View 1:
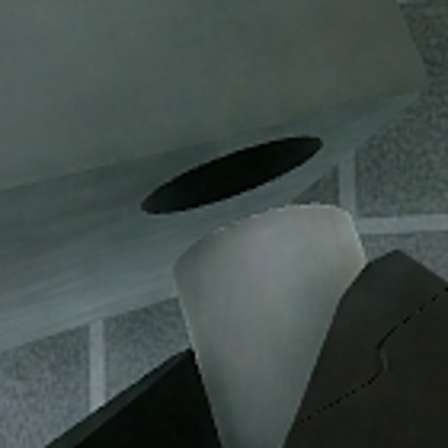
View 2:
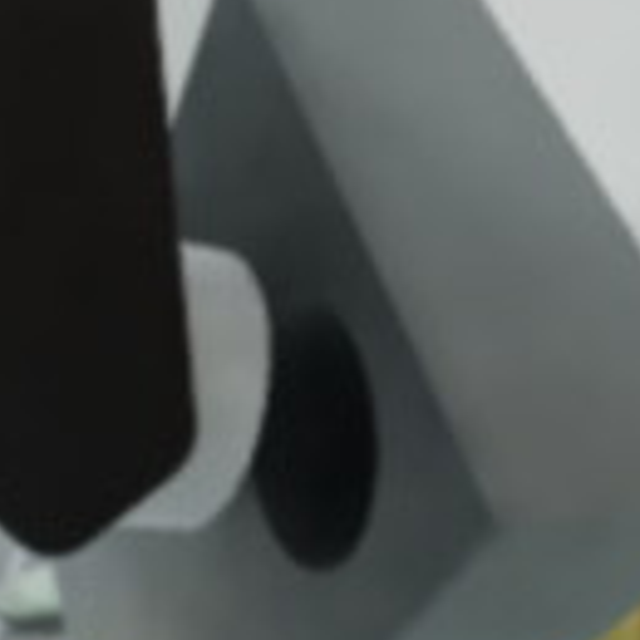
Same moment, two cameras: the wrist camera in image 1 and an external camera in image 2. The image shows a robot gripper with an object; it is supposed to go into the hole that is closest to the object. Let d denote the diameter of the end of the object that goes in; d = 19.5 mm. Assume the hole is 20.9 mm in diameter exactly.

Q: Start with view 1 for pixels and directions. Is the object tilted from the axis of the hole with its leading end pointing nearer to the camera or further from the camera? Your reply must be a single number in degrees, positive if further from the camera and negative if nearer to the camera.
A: 10
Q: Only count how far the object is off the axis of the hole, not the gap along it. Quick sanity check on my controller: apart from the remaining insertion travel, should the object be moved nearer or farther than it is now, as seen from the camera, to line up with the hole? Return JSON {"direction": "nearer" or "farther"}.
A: {"direction": "farther"}
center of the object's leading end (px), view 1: (262, 246)
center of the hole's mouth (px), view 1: (232, 176)
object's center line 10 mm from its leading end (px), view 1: (290, 336)
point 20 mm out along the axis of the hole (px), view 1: (297, 350)
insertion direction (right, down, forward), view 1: [-0.36, -0.91, 0.19]
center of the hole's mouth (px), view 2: (304, 433)
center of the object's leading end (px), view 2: (202, 390)
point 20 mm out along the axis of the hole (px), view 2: (37, 456)
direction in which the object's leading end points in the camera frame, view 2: [0.87, 0.13, 0.48]
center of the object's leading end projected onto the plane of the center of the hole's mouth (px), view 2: (317, 382)
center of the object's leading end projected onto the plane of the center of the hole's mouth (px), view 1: (232, 166)
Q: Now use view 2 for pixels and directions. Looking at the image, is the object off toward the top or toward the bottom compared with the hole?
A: It's off toward the top of the image.
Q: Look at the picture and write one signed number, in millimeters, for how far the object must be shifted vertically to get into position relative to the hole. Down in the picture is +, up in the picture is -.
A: +3.7 mm
